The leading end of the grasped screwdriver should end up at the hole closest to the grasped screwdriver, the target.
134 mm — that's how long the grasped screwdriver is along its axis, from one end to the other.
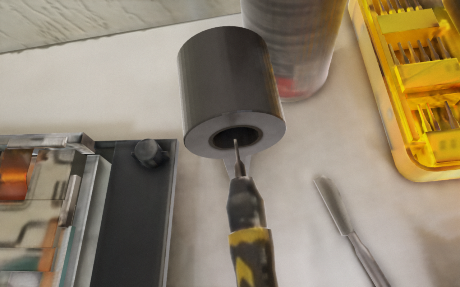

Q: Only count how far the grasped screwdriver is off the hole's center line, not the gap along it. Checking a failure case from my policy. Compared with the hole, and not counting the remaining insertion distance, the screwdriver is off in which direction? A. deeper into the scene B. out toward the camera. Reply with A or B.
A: B
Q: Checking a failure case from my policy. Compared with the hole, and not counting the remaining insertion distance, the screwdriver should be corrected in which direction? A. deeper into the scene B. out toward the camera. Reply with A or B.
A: A
